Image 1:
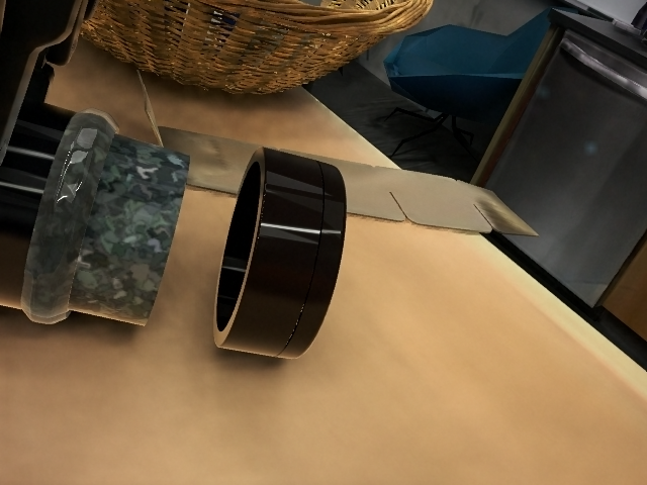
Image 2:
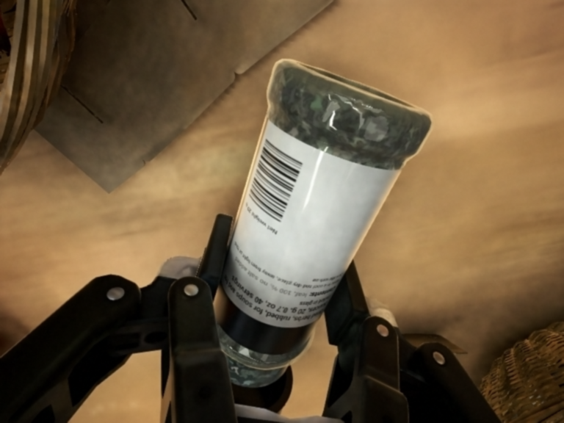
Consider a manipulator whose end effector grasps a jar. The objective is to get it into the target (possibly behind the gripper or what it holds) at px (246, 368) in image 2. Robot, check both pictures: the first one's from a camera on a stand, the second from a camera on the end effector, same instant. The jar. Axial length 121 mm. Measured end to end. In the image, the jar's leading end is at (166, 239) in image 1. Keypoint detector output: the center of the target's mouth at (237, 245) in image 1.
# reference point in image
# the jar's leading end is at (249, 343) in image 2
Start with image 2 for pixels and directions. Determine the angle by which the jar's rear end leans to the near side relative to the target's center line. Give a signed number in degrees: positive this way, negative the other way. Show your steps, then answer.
If it were straight, the jar would be seen about 41° from end-on
It's seen about 38° from end-on
Its rear end leans 41 - 38 = 3° to the near side, so its leading end points to the far side
Answer: 3
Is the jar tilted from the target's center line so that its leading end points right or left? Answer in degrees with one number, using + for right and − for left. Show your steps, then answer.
Leading end at (249, 343)
50 mm back along its center line: (281, 266)
If it were straight, that would be at (279, 262)
The difference has a component of 2.9 px right
At about 2.48 px/mm, that's 2.9 / 2.48 = 1.2 mm
Its rear end leans asin(1.2 / 50) = 1° that way, so its leading end points left
Answer: -1
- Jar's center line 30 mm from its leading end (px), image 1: (33, 205)
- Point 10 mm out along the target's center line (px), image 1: (196, 237)
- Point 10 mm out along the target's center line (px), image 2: (251, 355)
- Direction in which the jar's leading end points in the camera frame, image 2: [-0.31, 0.83, 0.47]
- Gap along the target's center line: 16.9 mm
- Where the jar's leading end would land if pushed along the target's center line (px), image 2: (240, 366)
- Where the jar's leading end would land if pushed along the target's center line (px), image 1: (236, 254)
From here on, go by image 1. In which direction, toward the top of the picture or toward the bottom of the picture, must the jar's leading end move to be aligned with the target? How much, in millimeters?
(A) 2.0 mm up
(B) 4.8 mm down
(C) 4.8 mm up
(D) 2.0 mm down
A
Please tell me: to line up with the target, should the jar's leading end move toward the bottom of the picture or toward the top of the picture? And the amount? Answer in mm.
Up, 2.0 mm
